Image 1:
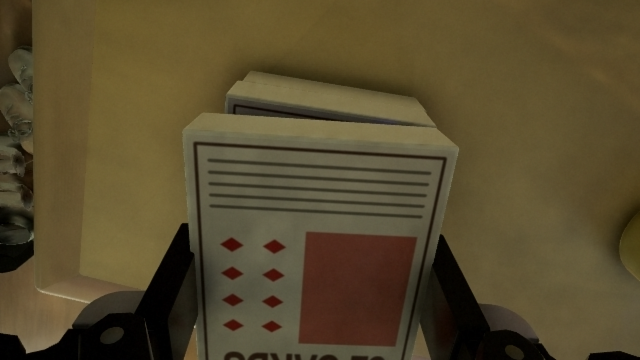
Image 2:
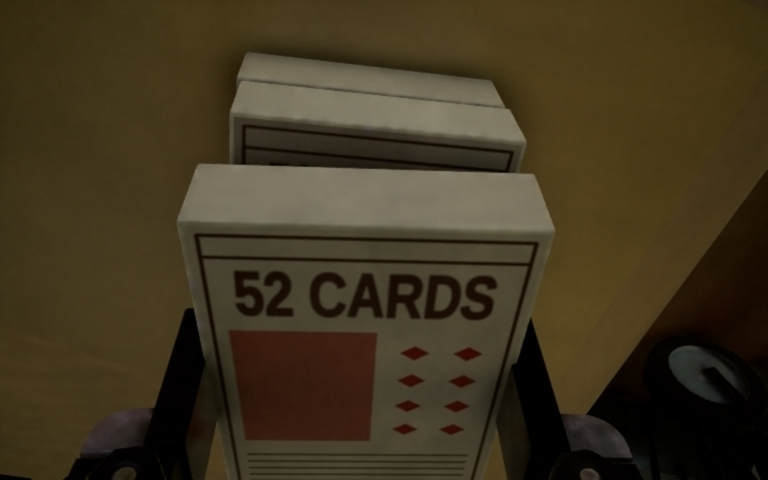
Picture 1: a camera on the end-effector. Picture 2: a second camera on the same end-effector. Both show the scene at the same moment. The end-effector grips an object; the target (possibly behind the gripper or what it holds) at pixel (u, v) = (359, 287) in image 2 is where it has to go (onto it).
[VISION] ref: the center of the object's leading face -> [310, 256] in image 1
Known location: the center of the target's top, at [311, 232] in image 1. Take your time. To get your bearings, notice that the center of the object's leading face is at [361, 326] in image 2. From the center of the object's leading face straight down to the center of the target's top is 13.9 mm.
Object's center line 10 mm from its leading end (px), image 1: [310, 276]
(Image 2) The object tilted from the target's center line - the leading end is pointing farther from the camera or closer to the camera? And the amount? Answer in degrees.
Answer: 5° closer
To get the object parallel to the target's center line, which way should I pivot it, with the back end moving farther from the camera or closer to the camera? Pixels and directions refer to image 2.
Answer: Closer
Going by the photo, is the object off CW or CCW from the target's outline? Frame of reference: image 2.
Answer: It's off 5° CCW.
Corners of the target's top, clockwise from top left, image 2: [227, 109], [530, 140], [451, 410], [229, 400]
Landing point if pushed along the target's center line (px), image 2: [360, 288]
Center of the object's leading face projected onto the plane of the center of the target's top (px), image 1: [311, 231]
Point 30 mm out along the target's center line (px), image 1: [309, 293]
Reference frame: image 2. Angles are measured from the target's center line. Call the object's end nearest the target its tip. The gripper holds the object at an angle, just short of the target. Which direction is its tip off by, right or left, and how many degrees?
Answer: Right, 2 degrees
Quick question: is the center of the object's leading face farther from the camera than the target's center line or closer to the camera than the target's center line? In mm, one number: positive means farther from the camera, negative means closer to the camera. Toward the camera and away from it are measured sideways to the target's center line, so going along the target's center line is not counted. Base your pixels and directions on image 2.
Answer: 0
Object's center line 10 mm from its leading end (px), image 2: [361, 359]
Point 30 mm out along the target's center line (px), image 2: [362, 376]
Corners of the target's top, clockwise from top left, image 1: [223, 92], [439, 125], [374, 331], [214, 313]
